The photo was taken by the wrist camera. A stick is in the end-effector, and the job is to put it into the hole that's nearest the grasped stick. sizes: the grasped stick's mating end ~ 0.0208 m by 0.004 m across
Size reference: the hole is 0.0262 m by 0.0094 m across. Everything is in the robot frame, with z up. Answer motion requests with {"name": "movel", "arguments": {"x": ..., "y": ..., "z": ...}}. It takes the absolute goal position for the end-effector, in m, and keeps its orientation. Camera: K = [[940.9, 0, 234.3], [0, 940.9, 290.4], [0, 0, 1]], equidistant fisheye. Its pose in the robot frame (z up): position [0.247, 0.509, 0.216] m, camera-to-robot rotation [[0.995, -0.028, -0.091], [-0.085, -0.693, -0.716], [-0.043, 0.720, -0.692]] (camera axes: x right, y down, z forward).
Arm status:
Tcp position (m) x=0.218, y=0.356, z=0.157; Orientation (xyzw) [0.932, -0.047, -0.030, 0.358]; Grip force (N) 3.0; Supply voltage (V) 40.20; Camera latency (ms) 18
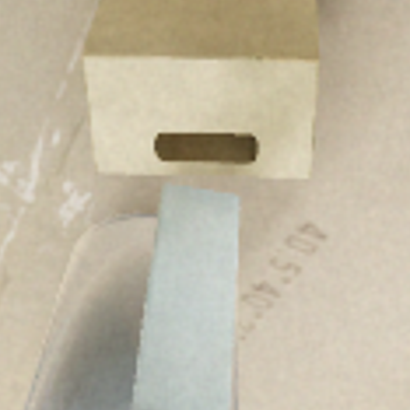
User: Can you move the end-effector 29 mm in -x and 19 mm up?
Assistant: {"name": "movel", "arguments": {"x": 0.189, "y": 0.356, "z": 0.176}}
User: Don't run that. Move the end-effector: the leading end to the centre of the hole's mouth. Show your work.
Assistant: Now at x=0.218, y=0.356, z=0.157
Move by x=0.003, y=0.013, z=-0.002
x: 0.218 + 0.003 = 0.221
y: 0.356 + 0.013 = 0.369
z: 0.157 - 0.002 = 0.155
Answer: {"name": "movel", "arguments": {"x": 0.221, "y": 0.369, "z": 0.155}}
